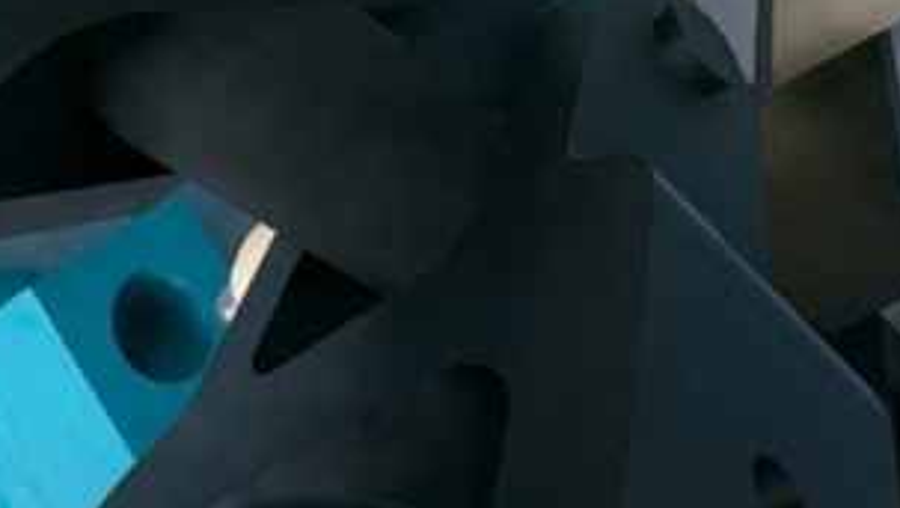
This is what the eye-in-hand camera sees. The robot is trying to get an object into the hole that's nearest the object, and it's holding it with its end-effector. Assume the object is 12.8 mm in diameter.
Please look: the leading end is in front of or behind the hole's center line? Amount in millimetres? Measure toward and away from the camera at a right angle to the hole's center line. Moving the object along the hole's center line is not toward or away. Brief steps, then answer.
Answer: Leading end at (226, 311), hole at (163, 324)
Gap along the axis ≈ 15.3 mm
Pushed straight in, it lands at (156, 353)
Its miss has a component of 19.6 px toward the viewer
Scale that way ≈ 6.97 px/mm
Offset = 19.6 / 6.97 = 2.8 mm
Answer: In front, 2.8 mm
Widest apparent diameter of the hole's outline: 121 px
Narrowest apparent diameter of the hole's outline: 98 px
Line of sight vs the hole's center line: 36°
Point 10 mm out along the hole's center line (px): (207, 297)
